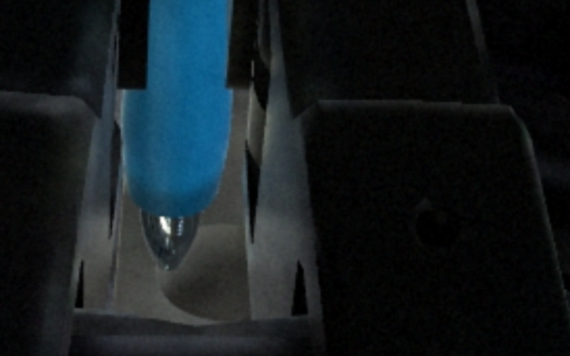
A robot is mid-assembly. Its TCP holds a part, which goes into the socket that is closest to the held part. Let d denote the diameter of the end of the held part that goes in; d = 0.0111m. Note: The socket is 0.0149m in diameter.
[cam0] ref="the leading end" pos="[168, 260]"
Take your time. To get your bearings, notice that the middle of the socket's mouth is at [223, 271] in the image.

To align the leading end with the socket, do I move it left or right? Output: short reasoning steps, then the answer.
Leading end at [168, 260], socket at [223, 271]
Gap along the axis ≈ 1.5 mm
Pushed straight in, it lands at [168, 271]
Its miss has a component of 55.5 px left
Scale that way ≈ 9.16 px/mm
Offset = 55.5 / 9.16 = 6.1 mm
Answer: right
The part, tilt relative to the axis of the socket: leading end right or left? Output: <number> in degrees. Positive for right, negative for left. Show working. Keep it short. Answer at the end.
Leading end at [168, 260]
30 mm back along its center line: [178, 59]
If it were straight, that would be at [174, 40]
The difference has a component of 4.9 px right
At about 10.17 px/mm, that's 4.9 / 10.17 = 0.5 mm
Its tail end leans asin(0.5 / 30) = 1° that way, so its leading end points left
Answer: -1
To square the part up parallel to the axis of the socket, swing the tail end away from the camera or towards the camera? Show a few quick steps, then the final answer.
Leading end at [168, 260]
30 mm back along its center line: [178, 59]
If it were straight, that would be at [174, 40]
The difference has a component of 17.7 px towards the camera
At about 6.17 px/mm, that's 17.7 / 6.17 = 2.9 mm
Its tail end leans asin(2.9 / 30) = 6° that way, so its leading end points away from the camera
Answer: away
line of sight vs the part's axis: 40°
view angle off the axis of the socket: 46°
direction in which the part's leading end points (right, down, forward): [-0.08, 0.76, 0.64]
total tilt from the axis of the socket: 6°
